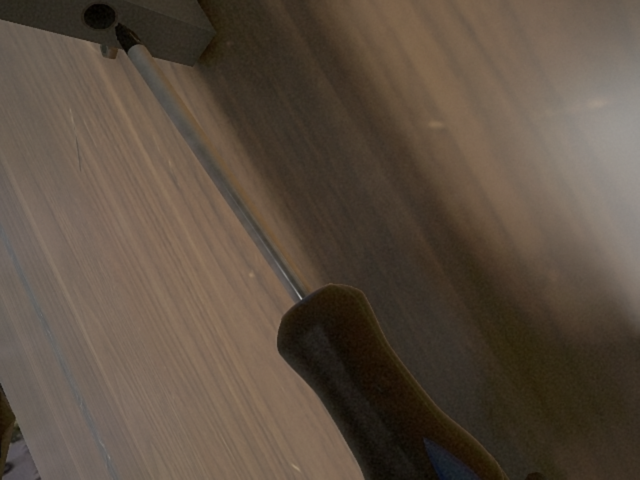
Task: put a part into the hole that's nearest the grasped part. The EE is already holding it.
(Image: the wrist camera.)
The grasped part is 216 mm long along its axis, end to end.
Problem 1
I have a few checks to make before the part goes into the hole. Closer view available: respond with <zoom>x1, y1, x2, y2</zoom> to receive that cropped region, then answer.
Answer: <zoom>30, 0, 150, 120</zoom>
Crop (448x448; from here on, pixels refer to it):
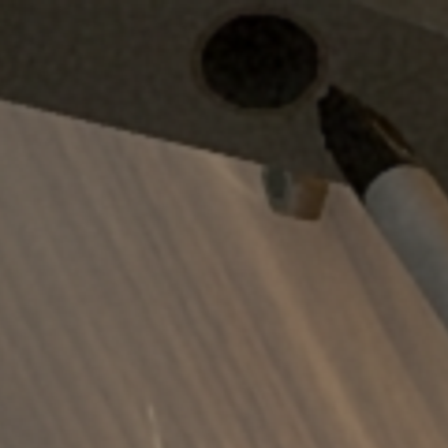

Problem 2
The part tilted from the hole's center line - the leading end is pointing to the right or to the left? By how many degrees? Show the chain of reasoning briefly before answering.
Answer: Leading end at (333, 98)
10 mm back along its center line: (394, 187)
If it were straight, that would be at (386, 191)
The difference has a component of 8.8 px to the right
At about 12.47 px/mm, that's 8.8 / 12.47 = 0.7 mm
Its back end leans asin(0.7 / 10) = 4° that way, so its leading end points to the left
=> 4° left

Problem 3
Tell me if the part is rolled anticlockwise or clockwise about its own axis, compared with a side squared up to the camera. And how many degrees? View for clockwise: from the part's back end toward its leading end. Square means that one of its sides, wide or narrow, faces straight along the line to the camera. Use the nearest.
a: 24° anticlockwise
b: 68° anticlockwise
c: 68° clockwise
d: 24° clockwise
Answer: a

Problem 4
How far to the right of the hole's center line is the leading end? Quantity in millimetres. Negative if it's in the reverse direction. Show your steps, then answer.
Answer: Leading end at (333, 98), hole at (261, 63)
Gap along the axis ≈ 5.8 mm
Pushed straight in, it lands at (303, 45)
Its miss has a component of 46.4 px to the right
Scale that way ≈ 12.34 px/mm
Offset = 46.4 / 12.34 = 3.8 mm
=> 3.8

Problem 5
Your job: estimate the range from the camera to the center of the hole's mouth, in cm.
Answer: 15.7 cm
